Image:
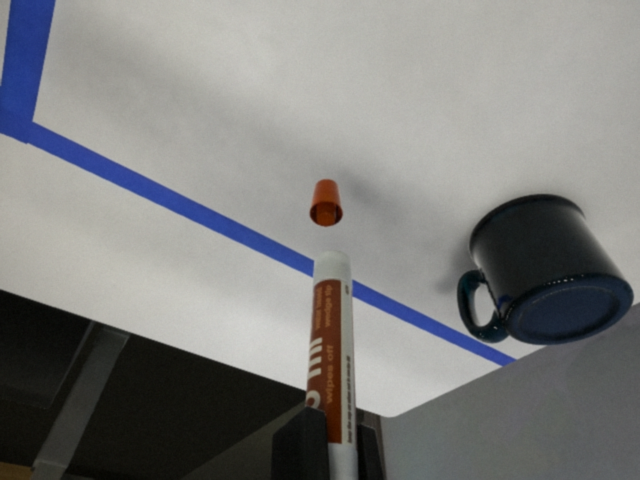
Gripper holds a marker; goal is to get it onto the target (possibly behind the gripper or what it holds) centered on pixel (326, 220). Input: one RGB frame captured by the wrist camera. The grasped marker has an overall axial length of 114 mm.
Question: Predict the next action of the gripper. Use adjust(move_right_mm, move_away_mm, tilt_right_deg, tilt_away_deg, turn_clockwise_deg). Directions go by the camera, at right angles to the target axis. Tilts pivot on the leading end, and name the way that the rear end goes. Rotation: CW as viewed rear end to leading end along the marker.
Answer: adjust(-3.6, 2.2, 1, 0, 0)

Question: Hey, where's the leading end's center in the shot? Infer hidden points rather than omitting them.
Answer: [332, 262]

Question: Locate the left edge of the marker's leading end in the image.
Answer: [314, 262]

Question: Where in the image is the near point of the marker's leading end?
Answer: [333, 249]

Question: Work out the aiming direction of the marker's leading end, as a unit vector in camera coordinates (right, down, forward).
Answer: [0.04, -0.69, 0.72]

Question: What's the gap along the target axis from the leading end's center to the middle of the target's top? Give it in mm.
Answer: 33.0 mm

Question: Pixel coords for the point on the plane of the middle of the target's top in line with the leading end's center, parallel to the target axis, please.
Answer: [332, 217]

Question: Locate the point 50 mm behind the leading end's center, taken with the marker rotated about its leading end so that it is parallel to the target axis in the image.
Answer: [332, 360]
